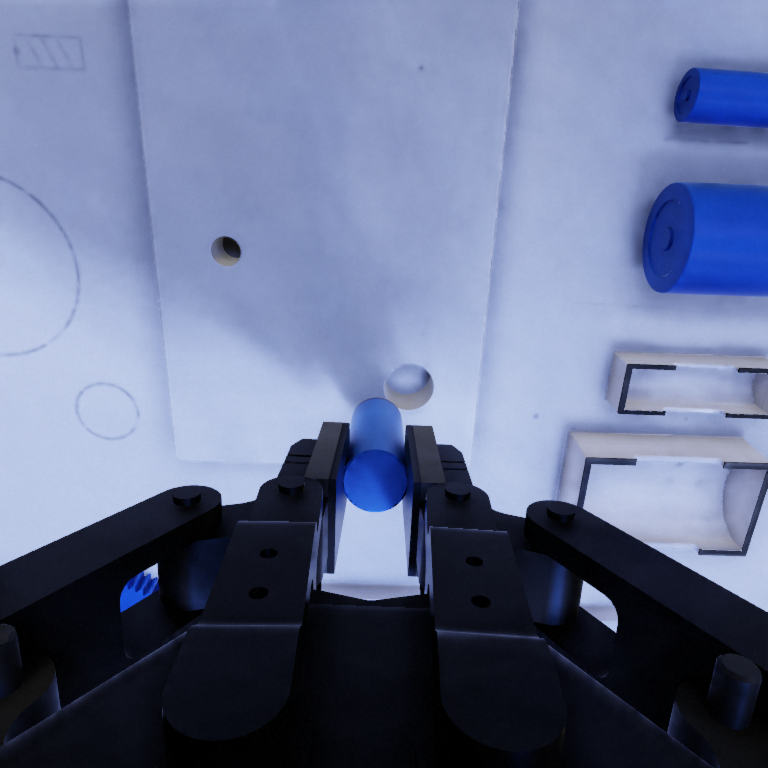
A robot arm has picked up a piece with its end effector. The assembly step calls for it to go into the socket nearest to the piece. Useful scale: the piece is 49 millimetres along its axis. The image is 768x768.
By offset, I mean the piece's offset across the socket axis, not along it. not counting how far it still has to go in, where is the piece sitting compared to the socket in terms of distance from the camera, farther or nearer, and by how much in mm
farther, 4.9 mm
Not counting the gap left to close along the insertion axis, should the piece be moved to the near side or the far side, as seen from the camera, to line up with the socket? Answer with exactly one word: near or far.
near
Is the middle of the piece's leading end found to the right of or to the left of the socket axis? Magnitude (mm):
left, 10.9 mm
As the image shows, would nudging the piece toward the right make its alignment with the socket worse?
No
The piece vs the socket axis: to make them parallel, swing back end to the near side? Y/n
no
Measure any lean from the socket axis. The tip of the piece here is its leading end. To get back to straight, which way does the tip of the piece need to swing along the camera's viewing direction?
Toward the camera
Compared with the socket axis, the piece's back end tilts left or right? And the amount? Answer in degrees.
right, 0.4°
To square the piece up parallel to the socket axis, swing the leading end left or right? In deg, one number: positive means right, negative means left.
0.4
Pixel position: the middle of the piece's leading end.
(376, 421)
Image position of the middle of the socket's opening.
(408, 387)
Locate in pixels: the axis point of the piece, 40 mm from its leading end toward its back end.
(375, 468)
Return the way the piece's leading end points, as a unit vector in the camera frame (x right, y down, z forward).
[0.00, -0.24, 0.97]
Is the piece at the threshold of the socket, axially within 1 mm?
no
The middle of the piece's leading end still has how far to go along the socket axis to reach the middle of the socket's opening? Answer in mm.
15.5 mm
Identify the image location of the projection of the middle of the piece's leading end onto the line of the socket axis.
(410, 406)
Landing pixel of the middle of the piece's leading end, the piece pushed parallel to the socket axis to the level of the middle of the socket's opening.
(377, 401)
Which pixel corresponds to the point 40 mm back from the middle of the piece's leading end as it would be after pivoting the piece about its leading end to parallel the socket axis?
(375, 488)
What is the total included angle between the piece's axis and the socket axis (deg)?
8.4°
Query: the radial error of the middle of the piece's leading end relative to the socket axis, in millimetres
12.0 mm
